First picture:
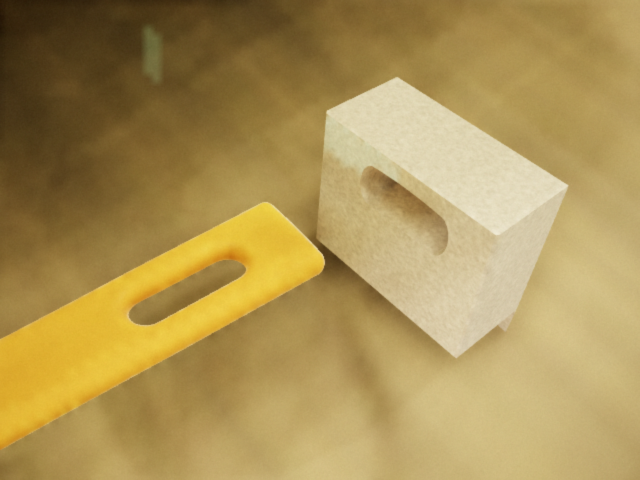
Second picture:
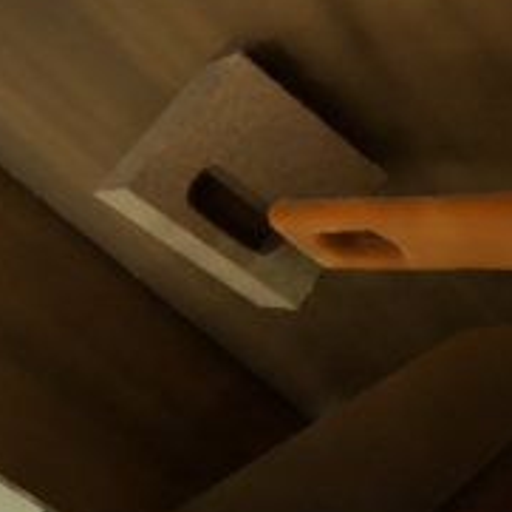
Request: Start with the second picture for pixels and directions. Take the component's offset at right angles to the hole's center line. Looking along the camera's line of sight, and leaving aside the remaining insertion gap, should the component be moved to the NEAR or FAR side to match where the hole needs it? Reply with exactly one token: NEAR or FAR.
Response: NEAR
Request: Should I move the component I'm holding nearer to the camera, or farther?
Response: I should move it nearer.
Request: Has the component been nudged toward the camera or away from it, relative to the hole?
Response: Away from it
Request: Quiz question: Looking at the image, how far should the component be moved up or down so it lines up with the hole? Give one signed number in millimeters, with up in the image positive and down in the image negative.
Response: +6.7 mm
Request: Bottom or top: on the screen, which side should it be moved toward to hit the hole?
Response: top
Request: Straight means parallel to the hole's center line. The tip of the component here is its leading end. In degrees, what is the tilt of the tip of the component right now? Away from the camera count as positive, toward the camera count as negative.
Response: -3.6°
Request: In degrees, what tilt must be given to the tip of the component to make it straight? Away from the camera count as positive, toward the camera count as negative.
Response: +3.6°
